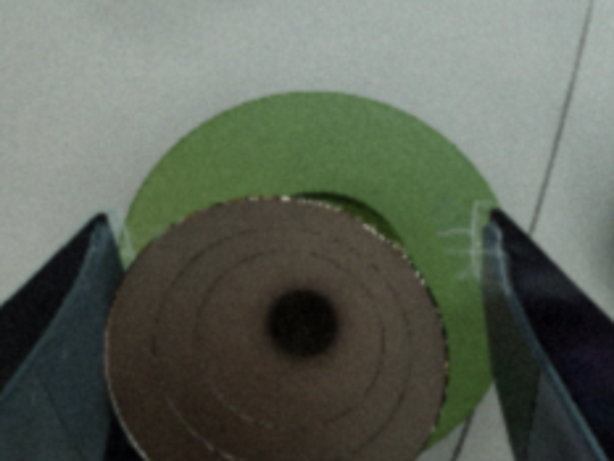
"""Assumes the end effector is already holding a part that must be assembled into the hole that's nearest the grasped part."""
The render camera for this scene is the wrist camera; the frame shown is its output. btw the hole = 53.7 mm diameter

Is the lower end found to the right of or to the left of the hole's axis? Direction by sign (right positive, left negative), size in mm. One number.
0.7

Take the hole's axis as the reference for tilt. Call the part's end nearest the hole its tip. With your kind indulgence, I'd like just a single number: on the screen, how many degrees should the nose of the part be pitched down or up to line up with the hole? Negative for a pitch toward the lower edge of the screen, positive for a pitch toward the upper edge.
-10.3°

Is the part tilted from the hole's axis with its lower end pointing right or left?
Right

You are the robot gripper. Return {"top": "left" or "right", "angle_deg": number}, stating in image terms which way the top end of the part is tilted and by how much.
{"top": "left", "angle_deg": 6.8}

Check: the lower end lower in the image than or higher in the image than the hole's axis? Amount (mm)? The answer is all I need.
Lower, 4.4 mm

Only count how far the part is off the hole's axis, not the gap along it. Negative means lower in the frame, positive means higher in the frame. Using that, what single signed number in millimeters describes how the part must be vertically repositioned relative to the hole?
+4.4 mm
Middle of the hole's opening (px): x=319, y=279
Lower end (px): x=323, y=292
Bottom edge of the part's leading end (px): x=323, y=381
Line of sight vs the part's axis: 5.3°
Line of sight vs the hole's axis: 7.7°
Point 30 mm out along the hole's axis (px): x=327, y=266

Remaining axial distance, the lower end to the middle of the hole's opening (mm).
Hard to tell from nearly end-on: roughly 0 to 18 mm. A side view would settle it.
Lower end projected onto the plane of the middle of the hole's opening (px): x=321, y=294
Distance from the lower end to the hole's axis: 4.5 mm
